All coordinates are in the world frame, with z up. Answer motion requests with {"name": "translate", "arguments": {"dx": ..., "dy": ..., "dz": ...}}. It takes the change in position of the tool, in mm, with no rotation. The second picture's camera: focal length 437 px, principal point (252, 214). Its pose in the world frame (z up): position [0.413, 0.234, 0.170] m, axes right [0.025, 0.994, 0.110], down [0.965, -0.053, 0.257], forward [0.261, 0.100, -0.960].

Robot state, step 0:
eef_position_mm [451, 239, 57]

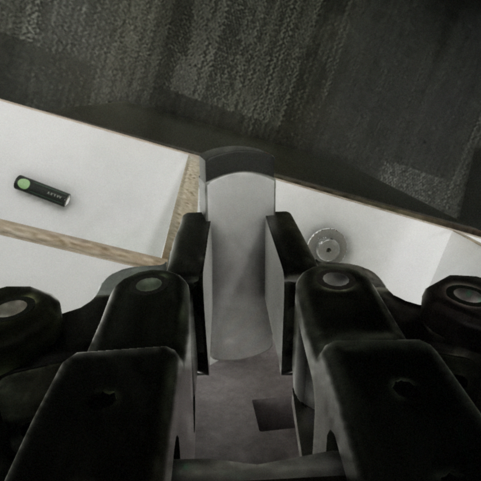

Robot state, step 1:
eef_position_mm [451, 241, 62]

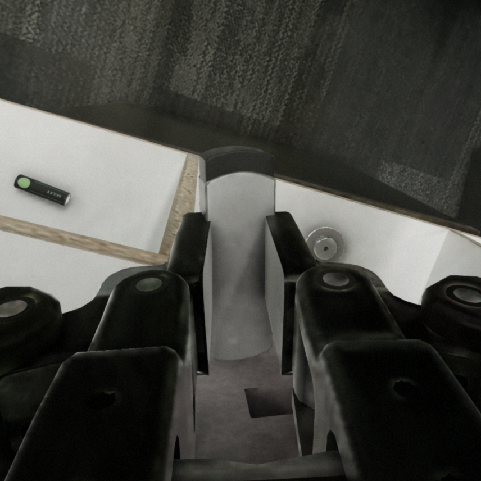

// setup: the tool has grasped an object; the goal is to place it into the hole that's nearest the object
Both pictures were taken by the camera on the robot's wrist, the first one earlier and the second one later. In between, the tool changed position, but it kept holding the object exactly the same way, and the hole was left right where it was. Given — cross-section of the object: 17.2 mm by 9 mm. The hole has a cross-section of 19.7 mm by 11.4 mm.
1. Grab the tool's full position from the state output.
[451, 241, 62]
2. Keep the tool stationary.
{"name": "translate", "arguments": {"dx": 0, "dy": 0, "dz": 0}}
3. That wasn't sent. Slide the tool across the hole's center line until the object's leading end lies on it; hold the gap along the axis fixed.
{"name": "translate", "arguments": {"dx": 0, "dy": 11, "dz": 9}}
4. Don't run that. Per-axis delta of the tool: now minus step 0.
[0, 2, 5]
